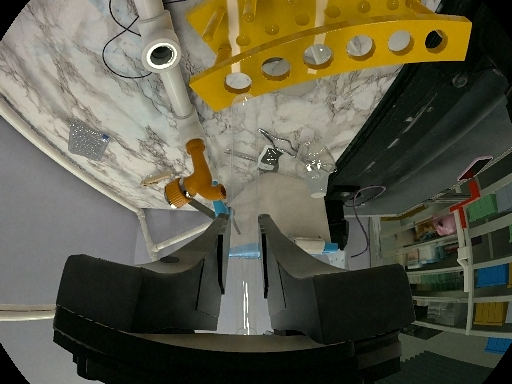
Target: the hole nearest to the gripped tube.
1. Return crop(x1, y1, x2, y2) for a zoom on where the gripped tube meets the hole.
crop(190, 60, 310, 180)
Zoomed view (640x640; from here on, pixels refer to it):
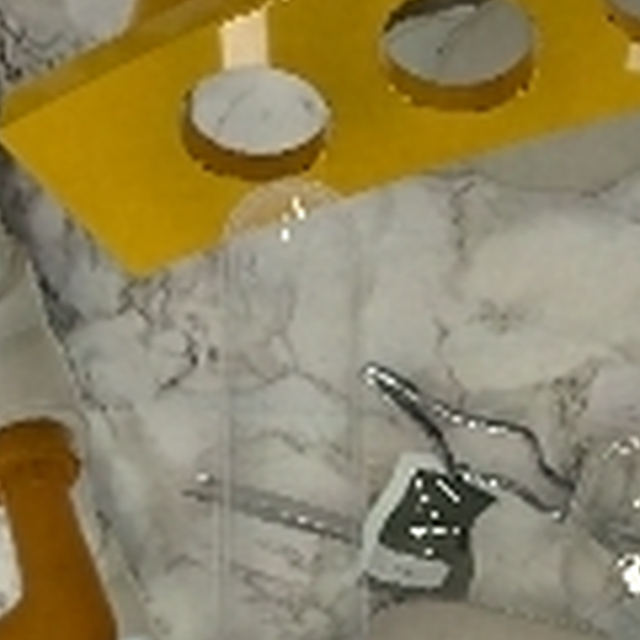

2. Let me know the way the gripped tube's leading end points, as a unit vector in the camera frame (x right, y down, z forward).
[0.00, -1.00, -0.07]

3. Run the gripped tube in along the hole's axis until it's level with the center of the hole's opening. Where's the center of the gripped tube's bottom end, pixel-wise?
x=298, y=131

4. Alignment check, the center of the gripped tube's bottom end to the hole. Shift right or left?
left

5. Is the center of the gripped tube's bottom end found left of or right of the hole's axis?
right

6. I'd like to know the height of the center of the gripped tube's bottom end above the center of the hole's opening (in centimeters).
1.23

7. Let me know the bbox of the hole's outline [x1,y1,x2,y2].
[179, 67, 329, 180]

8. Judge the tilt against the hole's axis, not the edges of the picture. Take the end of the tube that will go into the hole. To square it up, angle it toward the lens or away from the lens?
Away from the lens

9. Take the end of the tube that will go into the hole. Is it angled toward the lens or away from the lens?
Toward the lens

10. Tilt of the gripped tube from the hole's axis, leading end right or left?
left

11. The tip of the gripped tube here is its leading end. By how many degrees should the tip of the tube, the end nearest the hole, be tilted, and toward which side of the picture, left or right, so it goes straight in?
3° to the right

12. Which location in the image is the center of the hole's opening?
x=255, y=127

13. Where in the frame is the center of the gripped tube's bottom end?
x=294, y=185

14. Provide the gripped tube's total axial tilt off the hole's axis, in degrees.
25
